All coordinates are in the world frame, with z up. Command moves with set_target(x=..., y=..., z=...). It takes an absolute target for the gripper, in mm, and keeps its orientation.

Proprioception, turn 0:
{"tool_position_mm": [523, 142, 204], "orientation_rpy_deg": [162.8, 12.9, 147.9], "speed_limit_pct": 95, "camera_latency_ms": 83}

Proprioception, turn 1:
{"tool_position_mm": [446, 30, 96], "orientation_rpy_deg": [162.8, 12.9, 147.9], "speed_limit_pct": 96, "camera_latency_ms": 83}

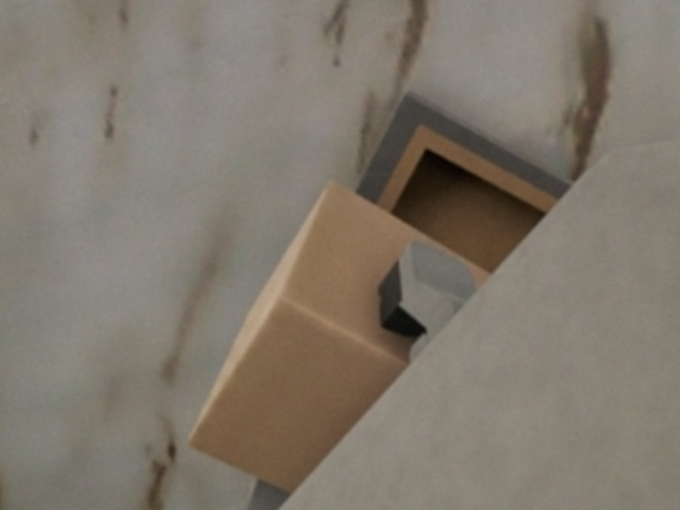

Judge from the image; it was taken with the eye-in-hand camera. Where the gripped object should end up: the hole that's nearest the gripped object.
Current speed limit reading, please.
96%
